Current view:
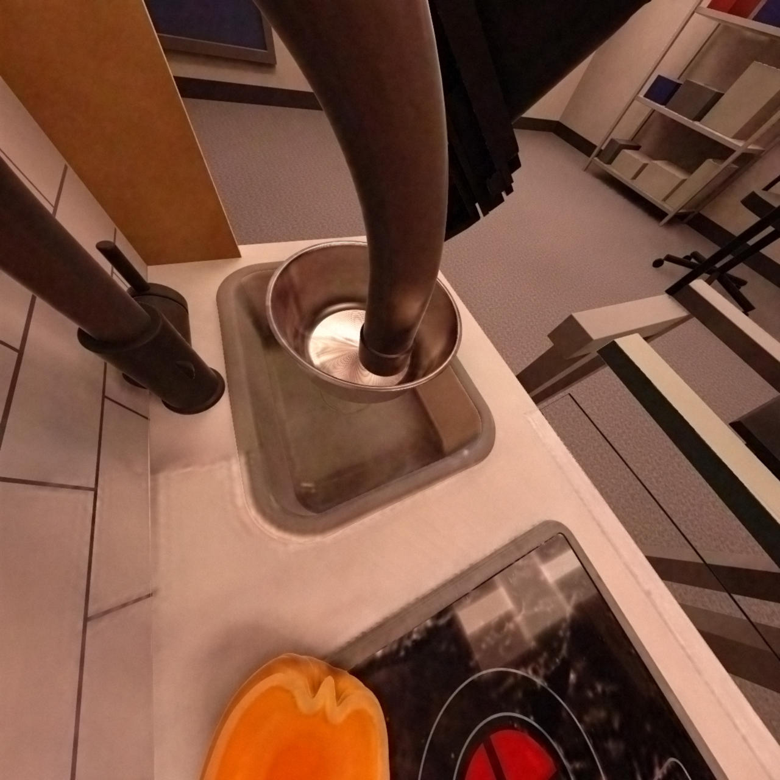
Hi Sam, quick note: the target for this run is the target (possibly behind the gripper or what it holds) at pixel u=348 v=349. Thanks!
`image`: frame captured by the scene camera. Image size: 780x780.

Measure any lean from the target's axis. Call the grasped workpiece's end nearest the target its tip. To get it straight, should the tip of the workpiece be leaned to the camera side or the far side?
Lean it 1.8° to the camera side.
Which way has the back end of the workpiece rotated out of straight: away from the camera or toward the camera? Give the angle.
Toward the camera, 1.8°
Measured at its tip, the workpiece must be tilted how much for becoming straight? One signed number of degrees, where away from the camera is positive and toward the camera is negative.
-1.8°
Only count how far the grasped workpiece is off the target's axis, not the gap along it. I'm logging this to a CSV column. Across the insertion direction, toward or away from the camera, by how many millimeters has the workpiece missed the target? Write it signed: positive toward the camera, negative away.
5.1
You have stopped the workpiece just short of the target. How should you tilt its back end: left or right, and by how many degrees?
Left, 3.7°
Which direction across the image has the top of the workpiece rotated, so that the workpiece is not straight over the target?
Right
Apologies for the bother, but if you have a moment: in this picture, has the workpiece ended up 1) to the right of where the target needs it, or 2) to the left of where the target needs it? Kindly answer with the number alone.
1
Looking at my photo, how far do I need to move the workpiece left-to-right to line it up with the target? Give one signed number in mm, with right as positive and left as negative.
-11.3 mm
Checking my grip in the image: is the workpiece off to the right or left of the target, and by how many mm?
Right, 11.3 mm
